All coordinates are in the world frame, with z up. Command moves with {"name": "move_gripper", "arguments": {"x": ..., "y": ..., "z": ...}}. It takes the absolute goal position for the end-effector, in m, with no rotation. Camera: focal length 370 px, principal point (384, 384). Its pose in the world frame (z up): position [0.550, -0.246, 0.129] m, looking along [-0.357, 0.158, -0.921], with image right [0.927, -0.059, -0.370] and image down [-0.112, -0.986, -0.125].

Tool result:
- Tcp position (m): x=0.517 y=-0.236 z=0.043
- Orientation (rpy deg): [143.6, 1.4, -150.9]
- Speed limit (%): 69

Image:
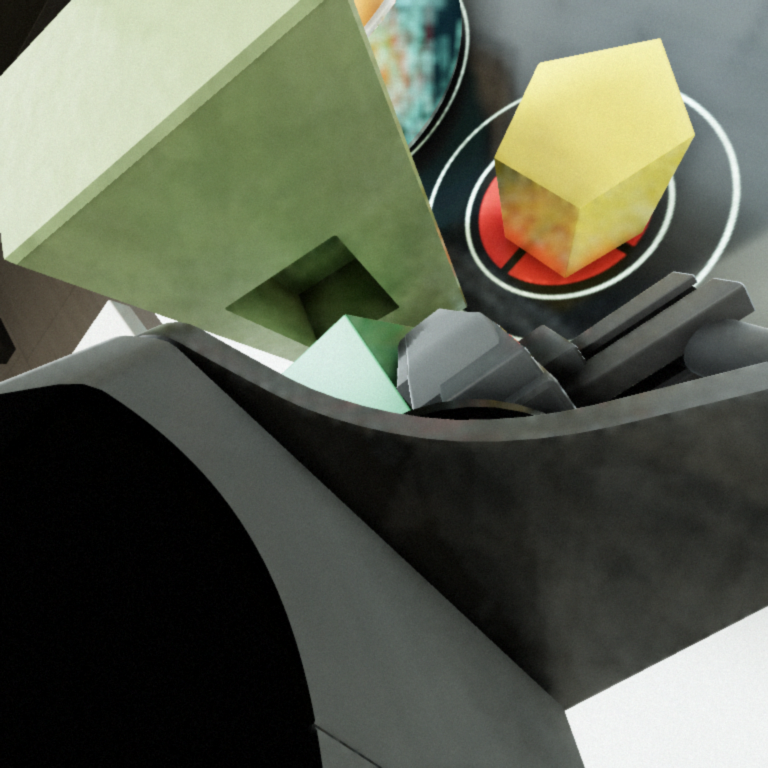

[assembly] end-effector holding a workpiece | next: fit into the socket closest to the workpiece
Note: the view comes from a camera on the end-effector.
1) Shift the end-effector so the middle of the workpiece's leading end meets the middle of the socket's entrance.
{"name": "move_gripper", "arguments": {"x": 0.512, "y": -0.223, "z": 0.043}}
